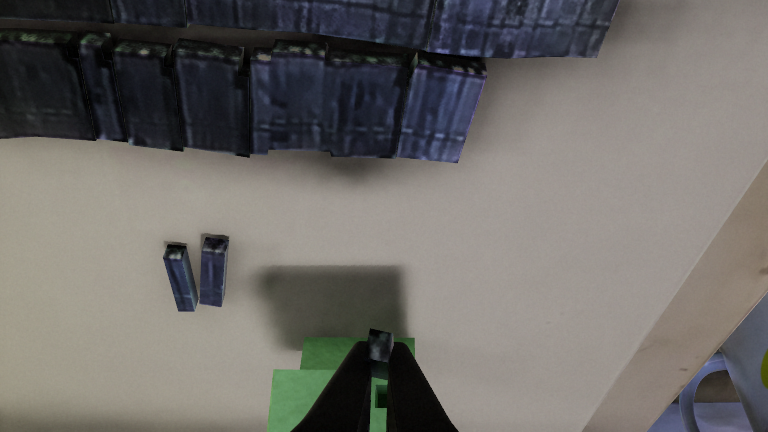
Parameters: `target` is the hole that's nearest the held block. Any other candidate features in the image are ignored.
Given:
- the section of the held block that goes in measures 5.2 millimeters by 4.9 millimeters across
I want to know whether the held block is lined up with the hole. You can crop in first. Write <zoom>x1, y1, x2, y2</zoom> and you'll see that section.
<zoom>320, 282, 470, 432</zoom>
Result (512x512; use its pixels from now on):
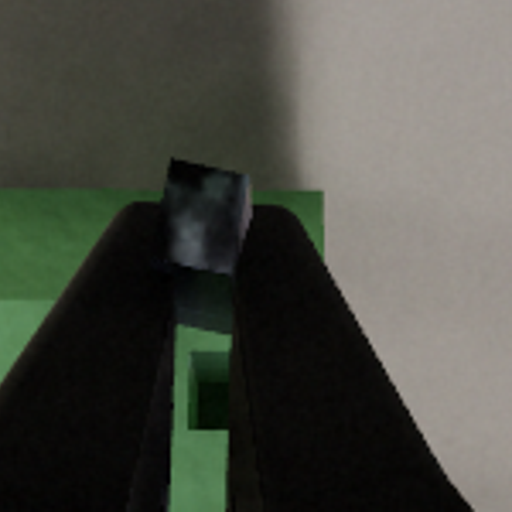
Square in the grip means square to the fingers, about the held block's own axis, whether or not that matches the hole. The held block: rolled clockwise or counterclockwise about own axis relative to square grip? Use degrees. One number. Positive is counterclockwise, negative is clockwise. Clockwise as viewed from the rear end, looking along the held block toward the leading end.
-10
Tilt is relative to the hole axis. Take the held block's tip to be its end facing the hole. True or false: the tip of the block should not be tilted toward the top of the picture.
True
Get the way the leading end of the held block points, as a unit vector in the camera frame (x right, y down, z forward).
[0.06, 0.39, 0.92]
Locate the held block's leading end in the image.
[206, 287]
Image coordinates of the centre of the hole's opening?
[228, 390]
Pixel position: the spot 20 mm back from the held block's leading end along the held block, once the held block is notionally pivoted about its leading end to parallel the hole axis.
[188, 190]
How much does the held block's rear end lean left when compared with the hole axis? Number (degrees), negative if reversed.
1
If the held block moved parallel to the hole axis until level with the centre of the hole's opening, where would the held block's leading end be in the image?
[225, 384]
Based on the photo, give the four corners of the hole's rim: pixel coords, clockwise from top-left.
[189, 350], [269, 351], [269, 430], [187, 429]
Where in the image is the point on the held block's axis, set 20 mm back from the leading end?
[179, 223]
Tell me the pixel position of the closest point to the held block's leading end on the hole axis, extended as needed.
[210, 293]
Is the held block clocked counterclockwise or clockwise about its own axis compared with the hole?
Clockwise
